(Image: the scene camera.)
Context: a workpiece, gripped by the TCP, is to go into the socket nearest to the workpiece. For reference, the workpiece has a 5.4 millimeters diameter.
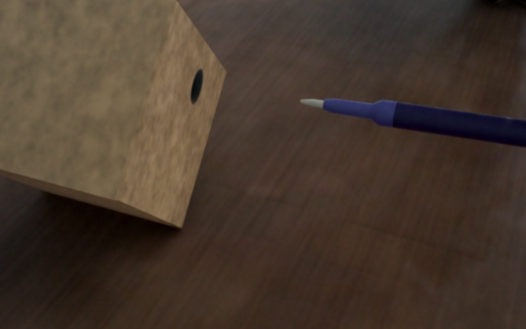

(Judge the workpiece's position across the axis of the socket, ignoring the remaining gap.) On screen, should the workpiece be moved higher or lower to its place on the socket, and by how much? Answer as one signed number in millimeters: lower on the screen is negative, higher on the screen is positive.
-2.1 mm
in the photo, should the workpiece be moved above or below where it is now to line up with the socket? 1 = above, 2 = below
2
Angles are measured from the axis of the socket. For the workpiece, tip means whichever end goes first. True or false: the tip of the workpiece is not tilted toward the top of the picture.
True
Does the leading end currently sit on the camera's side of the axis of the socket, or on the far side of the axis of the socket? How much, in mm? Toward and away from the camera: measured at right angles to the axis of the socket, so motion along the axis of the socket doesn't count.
3.1 mm to the camera's side
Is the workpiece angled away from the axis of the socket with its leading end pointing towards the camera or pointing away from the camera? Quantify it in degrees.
3 degrees away
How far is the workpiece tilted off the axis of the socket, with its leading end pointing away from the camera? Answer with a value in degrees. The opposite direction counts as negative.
+3
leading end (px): (300, 101)
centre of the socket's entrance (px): (196, 86)
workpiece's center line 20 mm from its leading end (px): (395, 114)
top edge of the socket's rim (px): (200, 70)
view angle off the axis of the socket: 74 degrees
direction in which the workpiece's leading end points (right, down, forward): [-0.95, -0.17, 0.26]
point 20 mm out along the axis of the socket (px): (284, 107)
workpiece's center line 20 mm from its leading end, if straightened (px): (393, 123)
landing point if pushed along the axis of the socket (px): (195, 76)
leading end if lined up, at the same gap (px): (300, 111)
